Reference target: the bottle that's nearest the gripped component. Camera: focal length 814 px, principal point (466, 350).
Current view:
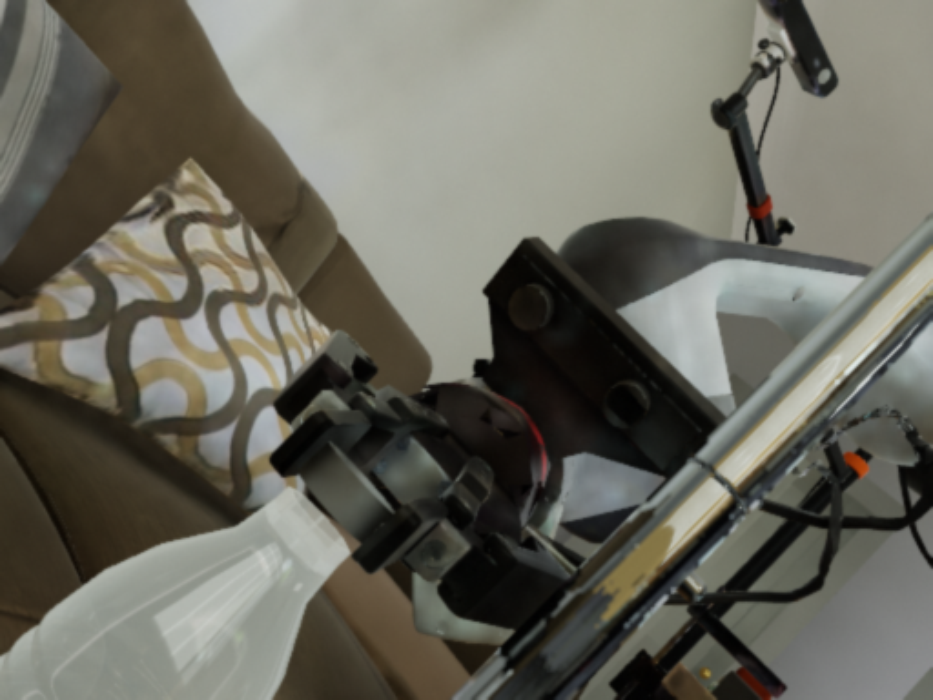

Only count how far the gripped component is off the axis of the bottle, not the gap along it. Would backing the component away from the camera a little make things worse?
Yes
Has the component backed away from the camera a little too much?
Yes
